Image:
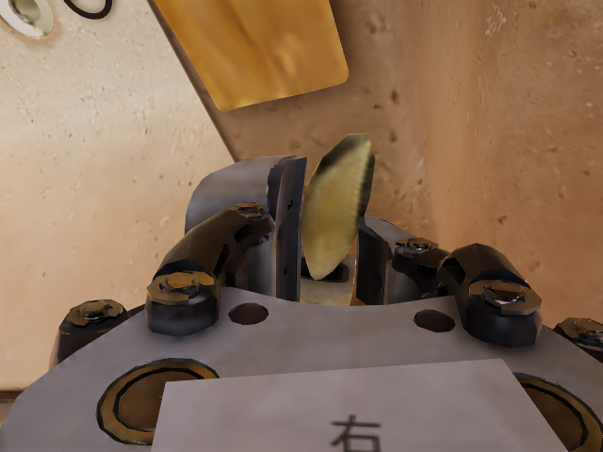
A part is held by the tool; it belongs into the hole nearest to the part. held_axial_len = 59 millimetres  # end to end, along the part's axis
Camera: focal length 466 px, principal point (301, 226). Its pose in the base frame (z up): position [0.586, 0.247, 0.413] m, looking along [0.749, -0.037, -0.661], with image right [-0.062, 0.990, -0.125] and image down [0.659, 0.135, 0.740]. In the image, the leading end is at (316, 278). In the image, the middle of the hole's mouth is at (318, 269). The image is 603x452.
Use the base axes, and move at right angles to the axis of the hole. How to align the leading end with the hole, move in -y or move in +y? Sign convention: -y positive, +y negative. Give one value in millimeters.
-0.5

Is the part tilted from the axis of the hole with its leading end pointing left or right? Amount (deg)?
Left, 5°

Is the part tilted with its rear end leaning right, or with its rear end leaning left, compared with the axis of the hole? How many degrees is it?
Right, 5°

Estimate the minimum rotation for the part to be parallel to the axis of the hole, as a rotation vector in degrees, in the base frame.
[0, 5, 5]
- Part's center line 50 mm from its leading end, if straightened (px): (332, 168)
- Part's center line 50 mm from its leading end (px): (350, 160)

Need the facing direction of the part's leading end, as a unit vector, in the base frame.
[0.99, -0.09, 0.09]

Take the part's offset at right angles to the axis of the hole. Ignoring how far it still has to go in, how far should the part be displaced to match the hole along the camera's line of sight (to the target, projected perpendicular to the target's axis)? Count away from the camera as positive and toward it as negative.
+5.2 mm

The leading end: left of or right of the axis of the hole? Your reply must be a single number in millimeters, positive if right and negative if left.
-0.4

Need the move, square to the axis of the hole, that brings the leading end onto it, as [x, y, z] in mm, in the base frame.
[0.0, 0.5, -5.2]
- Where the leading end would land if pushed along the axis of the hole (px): (315, 281)

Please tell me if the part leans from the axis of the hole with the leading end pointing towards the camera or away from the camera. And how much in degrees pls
Towards, 5°

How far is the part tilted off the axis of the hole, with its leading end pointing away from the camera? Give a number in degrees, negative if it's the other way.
-5
